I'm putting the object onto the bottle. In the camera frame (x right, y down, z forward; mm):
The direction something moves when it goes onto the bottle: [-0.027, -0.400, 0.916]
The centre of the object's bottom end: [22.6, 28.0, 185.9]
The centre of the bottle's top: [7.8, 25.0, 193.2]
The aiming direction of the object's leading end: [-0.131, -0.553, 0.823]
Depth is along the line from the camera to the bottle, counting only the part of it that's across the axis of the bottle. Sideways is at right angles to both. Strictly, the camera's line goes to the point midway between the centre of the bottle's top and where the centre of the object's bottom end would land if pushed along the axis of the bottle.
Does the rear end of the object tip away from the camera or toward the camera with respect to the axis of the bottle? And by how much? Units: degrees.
away, 11°

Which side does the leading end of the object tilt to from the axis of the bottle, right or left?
left

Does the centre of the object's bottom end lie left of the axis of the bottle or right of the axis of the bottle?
right
